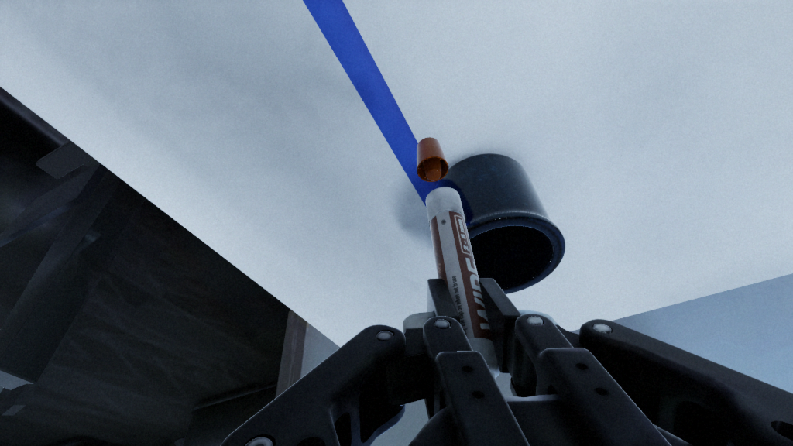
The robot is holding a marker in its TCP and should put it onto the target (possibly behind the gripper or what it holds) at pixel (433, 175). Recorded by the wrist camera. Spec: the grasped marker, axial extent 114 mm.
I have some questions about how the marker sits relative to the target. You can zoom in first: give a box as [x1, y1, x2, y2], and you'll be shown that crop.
[400, 130, 510, 240]
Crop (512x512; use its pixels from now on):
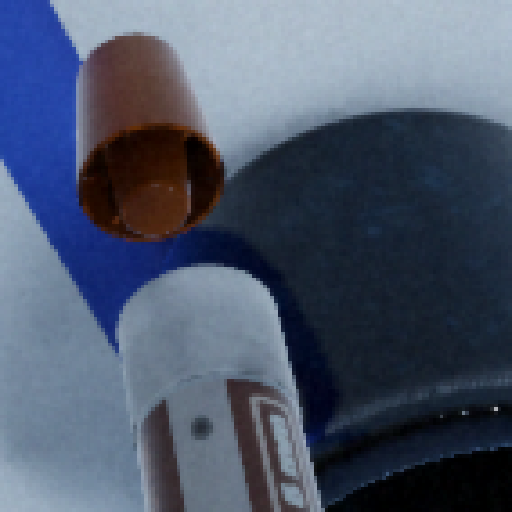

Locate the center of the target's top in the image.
(156, 212)

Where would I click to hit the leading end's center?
(196, 322)

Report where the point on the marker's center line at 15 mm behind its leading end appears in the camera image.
(215, 421)

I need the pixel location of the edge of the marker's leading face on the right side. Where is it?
(276, 307)

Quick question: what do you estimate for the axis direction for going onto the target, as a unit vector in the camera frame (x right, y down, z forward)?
[-0.05, -0.71, 0.70]

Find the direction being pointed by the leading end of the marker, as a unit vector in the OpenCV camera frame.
[-0.06, -0.74, 0.67]

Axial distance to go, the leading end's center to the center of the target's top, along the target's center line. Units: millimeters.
25 mm

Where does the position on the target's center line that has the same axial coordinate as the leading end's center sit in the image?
(182, 351)

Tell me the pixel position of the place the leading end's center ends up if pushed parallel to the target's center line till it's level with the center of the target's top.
(168, 183)

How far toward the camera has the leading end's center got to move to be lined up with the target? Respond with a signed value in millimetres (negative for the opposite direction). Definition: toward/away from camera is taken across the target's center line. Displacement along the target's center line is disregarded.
-4

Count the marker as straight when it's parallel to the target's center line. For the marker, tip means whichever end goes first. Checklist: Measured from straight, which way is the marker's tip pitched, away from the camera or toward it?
The tip is pitched 2° toward the camera.

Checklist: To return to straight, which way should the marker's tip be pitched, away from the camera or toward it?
The tip should be pitched 2° away from the camera.

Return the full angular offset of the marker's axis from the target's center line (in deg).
2 degrees
